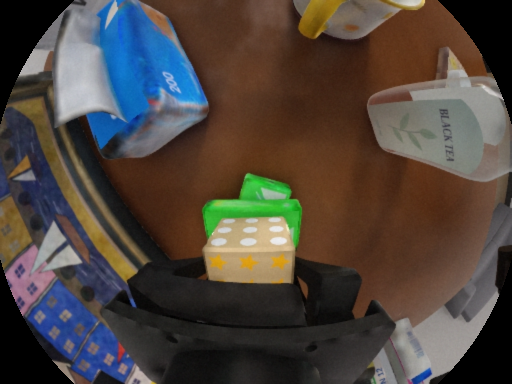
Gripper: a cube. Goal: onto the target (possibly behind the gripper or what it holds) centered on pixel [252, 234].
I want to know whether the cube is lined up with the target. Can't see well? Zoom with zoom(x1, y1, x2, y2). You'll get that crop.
zoom(140, 130, 340, 330)
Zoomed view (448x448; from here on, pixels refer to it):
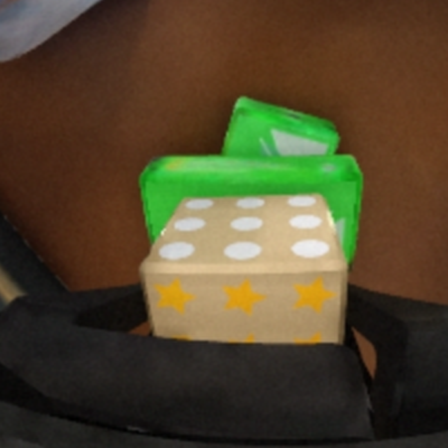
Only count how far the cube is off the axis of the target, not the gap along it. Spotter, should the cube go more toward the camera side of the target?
Yes
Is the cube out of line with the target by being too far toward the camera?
No
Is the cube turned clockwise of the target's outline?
No.
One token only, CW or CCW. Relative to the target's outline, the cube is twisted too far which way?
CCW
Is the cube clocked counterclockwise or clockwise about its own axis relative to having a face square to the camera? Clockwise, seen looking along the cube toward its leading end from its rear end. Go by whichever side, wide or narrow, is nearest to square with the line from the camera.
counterclockwise
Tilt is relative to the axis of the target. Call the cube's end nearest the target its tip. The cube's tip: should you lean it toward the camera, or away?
toward
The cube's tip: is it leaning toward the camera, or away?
away
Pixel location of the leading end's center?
[255, 258]
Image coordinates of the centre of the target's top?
[251, 233]
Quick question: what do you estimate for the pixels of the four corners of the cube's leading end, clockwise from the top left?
[181, 196], [323, 192], [321, 310], [195, 312]
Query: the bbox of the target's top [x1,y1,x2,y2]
[140, 178, 362, 277]
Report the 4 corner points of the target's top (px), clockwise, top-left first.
[140, 179], [362, 178], [351, 277], [156, 276]
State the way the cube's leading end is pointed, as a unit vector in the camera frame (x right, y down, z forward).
[0.04, -0.20, 0.98]
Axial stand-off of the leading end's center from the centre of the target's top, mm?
5.3 mm
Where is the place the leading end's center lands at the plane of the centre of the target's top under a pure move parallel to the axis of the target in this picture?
[255, 250]
